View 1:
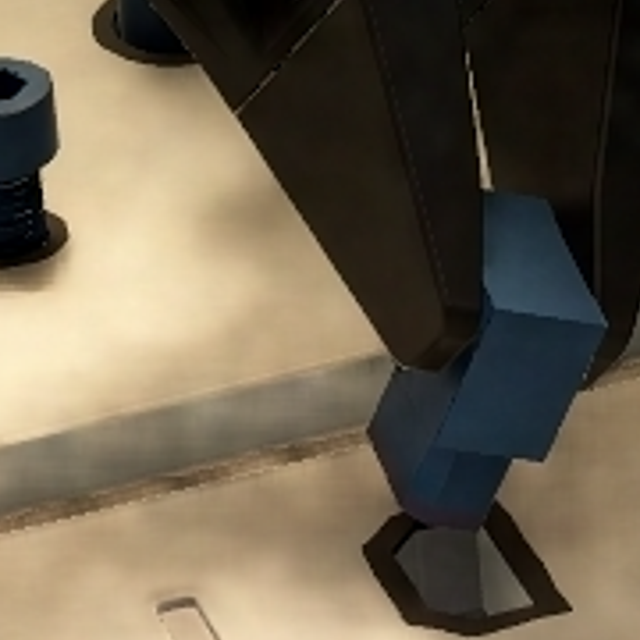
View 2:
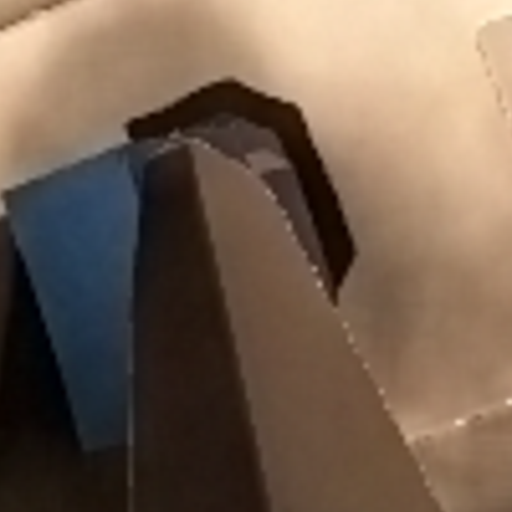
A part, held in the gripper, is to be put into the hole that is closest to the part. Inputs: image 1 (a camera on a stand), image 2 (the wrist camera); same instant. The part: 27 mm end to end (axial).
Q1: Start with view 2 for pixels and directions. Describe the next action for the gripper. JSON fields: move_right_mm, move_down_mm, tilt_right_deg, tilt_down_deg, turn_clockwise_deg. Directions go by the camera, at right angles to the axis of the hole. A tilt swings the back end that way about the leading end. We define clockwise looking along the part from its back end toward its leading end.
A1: {"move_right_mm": -3.3, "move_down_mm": -1.8, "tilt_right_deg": 25, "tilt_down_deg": -2, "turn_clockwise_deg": 0}

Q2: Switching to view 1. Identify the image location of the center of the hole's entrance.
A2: (458, 567)

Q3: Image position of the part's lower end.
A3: (419, 475)

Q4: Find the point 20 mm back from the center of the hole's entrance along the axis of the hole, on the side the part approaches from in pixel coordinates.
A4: (444, 393)

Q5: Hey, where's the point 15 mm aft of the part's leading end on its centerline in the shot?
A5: (475, 352)

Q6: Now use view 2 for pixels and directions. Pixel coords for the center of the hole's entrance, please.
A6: (249, 211)

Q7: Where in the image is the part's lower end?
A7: (278, 246)

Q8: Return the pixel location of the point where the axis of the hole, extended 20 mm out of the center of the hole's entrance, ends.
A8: (229, 242)

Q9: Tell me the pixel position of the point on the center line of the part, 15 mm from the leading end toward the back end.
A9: (186, 276)

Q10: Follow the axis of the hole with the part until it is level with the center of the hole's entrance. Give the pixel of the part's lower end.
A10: (285, 231)

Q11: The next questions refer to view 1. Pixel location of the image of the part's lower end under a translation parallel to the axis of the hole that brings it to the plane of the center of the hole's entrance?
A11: (426, 557)

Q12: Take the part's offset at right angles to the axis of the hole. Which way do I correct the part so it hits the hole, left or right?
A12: right

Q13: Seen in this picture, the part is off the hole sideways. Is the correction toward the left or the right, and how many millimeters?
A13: Toward the right, 3 mm
